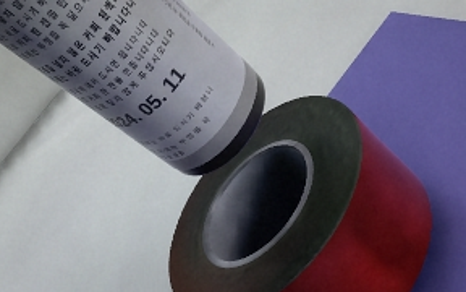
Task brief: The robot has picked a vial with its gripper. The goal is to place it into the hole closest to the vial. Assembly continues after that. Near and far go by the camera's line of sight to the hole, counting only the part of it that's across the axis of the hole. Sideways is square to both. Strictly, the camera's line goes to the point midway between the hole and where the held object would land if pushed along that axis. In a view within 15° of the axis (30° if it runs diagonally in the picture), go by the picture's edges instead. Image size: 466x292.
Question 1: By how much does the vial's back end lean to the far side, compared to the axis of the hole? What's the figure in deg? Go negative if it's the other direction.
-5

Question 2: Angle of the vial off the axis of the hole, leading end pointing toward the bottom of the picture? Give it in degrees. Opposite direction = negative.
-1
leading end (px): (221, 125)
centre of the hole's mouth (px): (254, 201)
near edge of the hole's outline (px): (283, 227)
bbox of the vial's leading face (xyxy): [177, 74, 269, 179]
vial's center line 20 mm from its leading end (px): (144, 62)
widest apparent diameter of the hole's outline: 134 px
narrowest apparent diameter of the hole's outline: 71 px
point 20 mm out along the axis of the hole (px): (182, 145)
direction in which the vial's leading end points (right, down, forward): [0.64, 0.43, 0.64]
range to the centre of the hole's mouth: 13.9 cm
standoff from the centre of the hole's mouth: 14.6 mm
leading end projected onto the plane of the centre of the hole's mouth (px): (271, 168)
